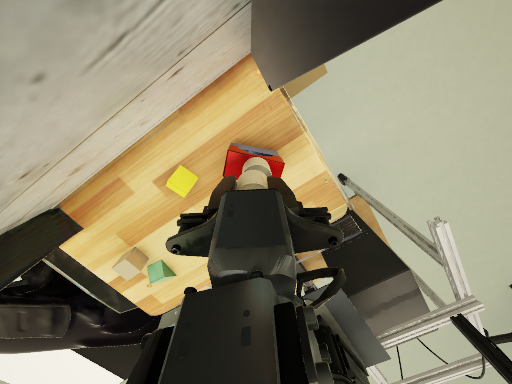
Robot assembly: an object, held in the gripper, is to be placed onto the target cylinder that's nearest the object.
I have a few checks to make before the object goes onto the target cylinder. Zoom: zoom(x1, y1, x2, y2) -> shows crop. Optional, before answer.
zoom(190, 150, 290, 250)
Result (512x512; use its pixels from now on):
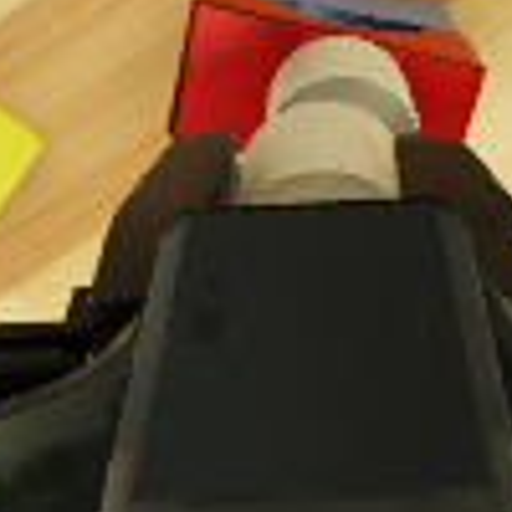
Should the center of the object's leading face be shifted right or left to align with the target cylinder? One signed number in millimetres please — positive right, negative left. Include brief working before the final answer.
Leading end at (323, 178), target cylinder at (343, 153)
Gap along the axis ≈ 6.8 mm
Pushed straight on, it lands at (323, 164)
Its miss has a component of 21.5 px left
Scale that way ≈ 5.66 px/mm
Offset = 21.5 / 5.66 = 3.8 mm
=> 3.8
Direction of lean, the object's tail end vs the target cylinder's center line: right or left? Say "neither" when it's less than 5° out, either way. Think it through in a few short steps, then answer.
Leading end at (323, 178)
10 mm back along its center line: (323, 202)
If it were straight, that would be at (324, 200)
The difference has a component of 0.8 px left
At about 6.16 px/mm, that's 0.8 / 6.16 = 0.1 mm
Its tail end leans asin(0.1 / 10) = 1° that way, so its leading end points right
=> neither
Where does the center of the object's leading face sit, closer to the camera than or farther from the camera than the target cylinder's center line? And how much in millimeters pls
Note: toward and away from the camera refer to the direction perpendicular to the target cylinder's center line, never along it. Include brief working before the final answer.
Leading end at (323, 178), target cylinder at (343, 153)
Gap along the axis ≈ 6.8 mm
Pushed straight on, it lands at (323, 164)
Its miss has a component of 9.2 px farther from the camera
Scale that way ≈ 5.32 px/mm
Offset = 9.2 / 5.32 = 1.7 mm
=> farther, 1.7 mm
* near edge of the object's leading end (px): (317, 99)
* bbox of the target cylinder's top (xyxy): [263, 75, 423, 226]
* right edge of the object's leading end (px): (406, 173)
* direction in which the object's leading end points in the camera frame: [-0.02, -0.43, 0.90]
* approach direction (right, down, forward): [-0.03, -0.40, 0.92]
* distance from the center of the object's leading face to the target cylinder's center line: 4.2 mm
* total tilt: 2°
